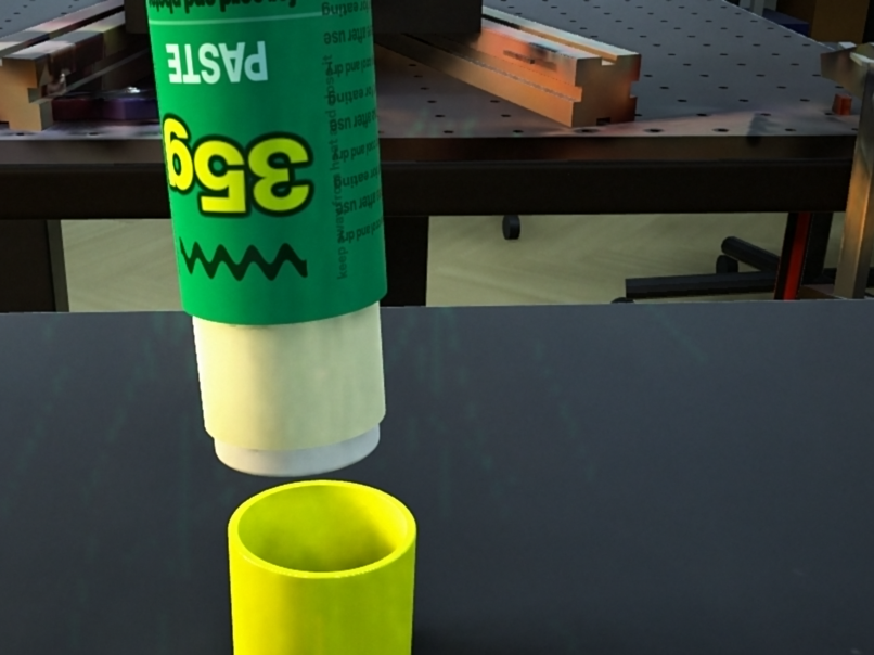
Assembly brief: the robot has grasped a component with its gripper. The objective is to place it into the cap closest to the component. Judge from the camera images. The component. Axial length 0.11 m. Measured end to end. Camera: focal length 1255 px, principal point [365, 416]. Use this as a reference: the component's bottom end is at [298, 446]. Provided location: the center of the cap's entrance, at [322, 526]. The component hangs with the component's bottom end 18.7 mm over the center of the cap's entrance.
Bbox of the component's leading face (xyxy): [216, 416, 380, 479]
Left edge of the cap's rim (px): [236, 527]
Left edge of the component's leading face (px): [216, 452]
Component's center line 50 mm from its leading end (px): [268, 109]
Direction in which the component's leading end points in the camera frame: [0.06, 0.93, 0.36]
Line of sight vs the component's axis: 68°
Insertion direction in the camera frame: [-0.01, 0.90, 0.44]
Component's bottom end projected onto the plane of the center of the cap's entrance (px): [299, 550]
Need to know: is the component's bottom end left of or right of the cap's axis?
Left
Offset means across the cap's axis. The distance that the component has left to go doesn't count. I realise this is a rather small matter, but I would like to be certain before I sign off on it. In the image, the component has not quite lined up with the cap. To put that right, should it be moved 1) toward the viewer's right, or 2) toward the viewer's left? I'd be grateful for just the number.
1
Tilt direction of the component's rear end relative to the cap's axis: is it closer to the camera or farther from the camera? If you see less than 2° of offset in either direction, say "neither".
Farther
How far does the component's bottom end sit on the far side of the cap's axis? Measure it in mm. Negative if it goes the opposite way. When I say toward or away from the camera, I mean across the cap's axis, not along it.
-7.4
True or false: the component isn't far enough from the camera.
True
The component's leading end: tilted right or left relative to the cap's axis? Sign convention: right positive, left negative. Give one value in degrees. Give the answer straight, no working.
+4
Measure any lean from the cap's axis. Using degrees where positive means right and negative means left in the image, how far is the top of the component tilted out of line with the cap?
-4°
